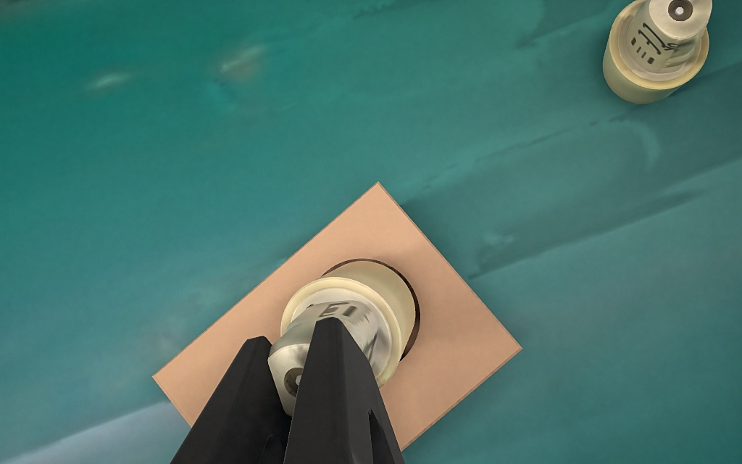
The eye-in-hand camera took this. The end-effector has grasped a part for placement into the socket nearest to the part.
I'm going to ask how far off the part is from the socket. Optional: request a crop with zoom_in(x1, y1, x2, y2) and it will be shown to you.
zoom_in(270, 190, 480, 400)
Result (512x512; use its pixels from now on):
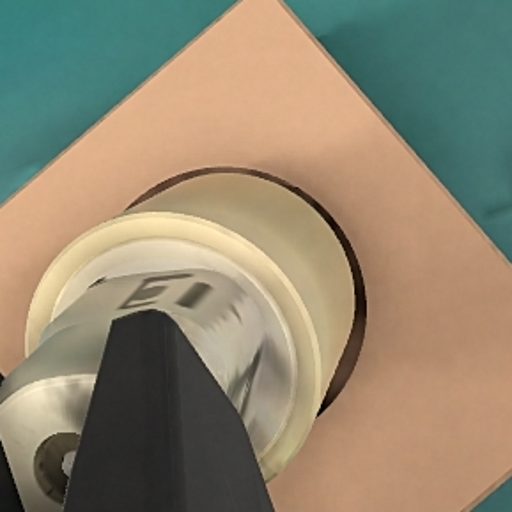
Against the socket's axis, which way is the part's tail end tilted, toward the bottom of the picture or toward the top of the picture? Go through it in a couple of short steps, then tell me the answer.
Leading end at [236, 290]
10 mm back along its center line: [204, 325]
If it were straight, that would be at [219, 289]
The difference has a component of 35.7 px toward the bottom of the picture
At about 13.03 px/mm, that's 35.7 / 13.03 = 2.7 mm
Its tail end leans asin(2.7 / 10) = 16° that way, so its leading end points toward the top of the picture
So: Down
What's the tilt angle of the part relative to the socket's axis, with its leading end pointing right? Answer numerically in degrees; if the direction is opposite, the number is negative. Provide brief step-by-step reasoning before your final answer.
Leading end at [236, 290]
10 mm back along its center line: [204, 325]
If it were straight, that would be at [219, 289]
The difference has a component of 16.7 px left
At about 12.89 px/mm, that's 16.7 / 12.89 = 1.3 mm
Its tail end leans asin(1.3 / 10) = 7° that way, so its leading end points right
So: 7
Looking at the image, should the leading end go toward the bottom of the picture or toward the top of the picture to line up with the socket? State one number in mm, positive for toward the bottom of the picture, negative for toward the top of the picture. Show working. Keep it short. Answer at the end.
Leading end at [236, 290], socket at [225, 307]
Gap along the axis ≈ 5.4 mm
Pushed straight in, it lands at [244, 290]
Its miss has a component of 16.6 px toward the top of the picture
Scale that way ≈ 11.88 px/mm
Offset = 16.6 / 11.88 = 1.4 mm
So: 1.4
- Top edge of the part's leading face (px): [227, 169]
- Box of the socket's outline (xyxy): [87, 166, 366, 449]
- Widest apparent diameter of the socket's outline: 284 px
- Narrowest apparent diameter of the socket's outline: 276 px
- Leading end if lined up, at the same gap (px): [217, 307]
